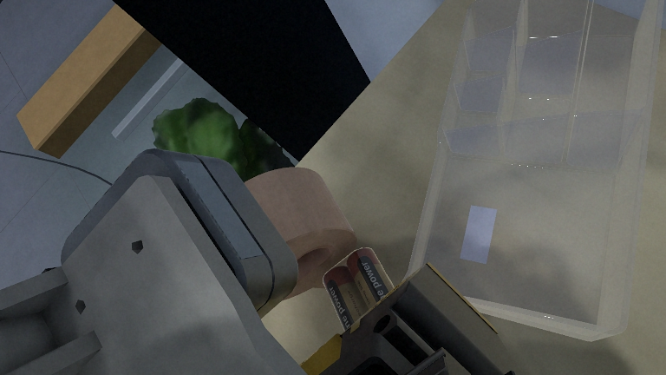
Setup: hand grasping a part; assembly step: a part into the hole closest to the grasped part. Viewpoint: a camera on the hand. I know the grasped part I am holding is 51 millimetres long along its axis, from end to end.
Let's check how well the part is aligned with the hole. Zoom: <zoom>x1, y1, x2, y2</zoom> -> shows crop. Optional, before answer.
<zoom>250, 145, 480, 375</zoom>
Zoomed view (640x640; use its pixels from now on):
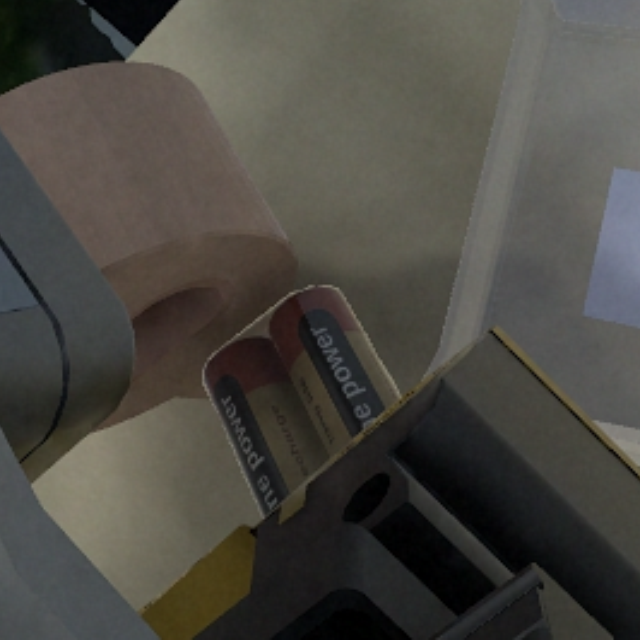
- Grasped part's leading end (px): (269, 330)
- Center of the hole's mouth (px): (137, 346)
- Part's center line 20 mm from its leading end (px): (318, 427)
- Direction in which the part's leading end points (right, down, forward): [-0.37, -0.65, 0.66]
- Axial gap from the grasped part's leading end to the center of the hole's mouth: 5 mm
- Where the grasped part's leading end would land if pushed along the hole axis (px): (257, 308)
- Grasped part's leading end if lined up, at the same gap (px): (148, 370)
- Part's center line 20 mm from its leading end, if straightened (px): (327, 433)
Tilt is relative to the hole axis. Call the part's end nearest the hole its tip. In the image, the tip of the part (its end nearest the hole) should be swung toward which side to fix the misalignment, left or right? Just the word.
left
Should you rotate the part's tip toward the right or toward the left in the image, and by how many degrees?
Toward the left, 3°
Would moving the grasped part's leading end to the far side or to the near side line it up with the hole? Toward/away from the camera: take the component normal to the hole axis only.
Near side
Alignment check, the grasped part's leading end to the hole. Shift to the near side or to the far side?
Near side
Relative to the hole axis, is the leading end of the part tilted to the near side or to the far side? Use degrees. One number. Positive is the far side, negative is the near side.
11
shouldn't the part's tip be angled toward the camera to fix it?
yes
